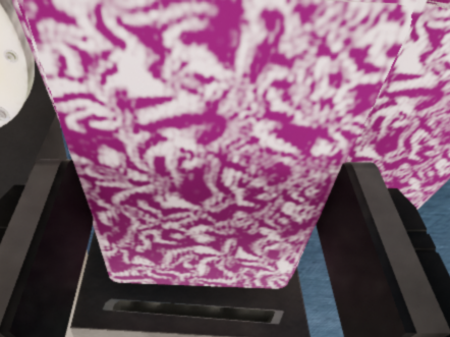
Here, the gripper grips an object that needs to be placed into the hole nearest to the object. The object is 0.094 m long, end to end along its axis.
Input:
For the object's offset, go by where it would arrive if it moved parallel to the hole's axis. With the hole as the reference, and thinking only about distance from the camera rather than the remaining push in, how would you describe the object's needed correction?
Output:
Closer to the camera
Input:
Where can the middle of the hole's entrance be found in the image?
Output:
[196, 311]
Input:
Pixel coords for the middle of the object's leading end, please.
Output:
[203, 282]
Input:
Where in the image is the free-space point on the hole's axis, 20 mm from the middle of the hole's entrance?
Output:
[205, 288]
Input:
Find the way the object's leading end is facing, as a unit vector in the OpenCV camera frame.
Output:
[-0.01, 0.67, 0.75]
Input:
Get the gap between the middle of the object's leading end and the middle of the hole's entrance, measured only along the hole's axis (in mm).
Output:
19
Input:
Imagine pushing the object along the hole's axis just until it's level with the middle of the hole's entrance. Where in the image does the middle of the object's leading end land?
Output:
[195, 304]
